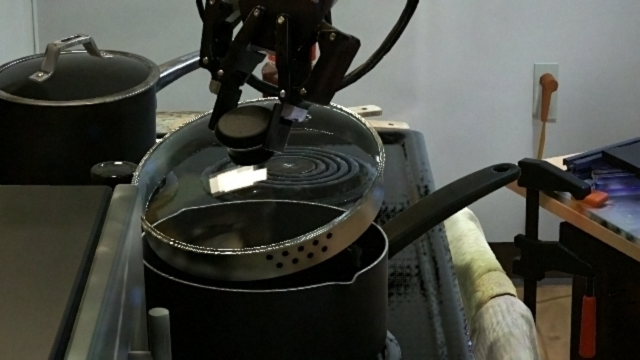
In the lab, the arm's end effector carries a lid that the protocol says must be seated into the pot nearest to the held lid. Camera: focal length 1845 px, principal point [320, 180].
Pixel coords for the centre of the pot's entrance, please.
[262, 243]

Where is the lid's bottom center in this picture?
[263, 201]

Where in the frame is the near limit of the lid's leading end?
[270, 277]

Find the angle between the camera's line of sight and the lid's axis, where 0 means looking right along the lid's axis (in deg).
54

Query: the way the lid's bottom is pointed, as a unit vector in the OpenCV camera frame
[0.15, 0.79, 0.59]

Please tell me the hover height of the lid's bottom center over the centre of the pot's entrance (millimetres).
36.5

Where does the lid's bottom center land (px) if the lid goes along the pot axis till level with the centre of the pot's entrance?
[263, 243]

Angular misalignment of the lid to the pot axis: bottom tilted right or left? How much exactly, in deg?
9° right

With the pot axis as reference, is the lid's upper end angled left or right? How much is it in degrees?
9° left

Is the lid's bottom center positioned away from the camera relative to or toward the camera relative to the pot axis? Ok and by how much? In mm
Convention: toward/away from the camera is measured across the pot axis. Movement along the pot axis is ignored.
Can't tell exactly from this view: probably between 2.0 mm toward and 8.0 mm away. A closer look or another angle would help.

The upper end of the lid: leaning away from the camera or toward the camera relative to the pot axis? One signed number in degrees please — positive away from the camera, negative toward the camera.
-17

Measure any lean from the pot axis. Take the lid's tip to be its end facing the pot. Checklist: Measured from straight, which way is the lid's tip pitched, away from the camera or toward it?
The tip is pitched 17° away from the camera.
